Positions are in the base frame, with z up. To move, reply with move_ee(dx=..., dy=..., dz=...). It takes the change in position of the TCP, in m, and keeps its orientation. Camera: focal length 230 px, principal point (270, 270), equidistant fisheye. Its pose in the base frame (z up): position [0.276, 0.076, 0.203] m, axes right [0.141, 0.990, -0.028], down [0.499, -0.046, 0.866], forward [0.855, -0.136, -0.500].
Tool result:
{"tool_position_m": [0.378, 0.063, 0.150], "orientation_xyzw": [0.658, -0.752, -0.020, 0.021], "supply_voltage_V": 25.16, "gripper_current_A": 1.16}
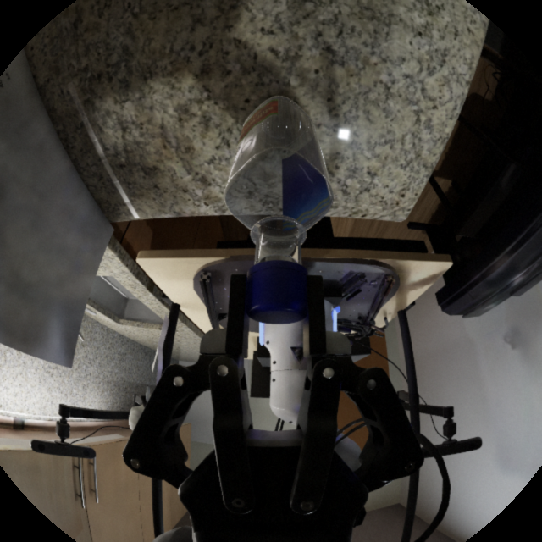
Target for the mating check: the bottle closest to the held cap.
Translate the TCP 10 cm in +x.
move_ee(dx=0.100, dy=0.000, dz=0.000)
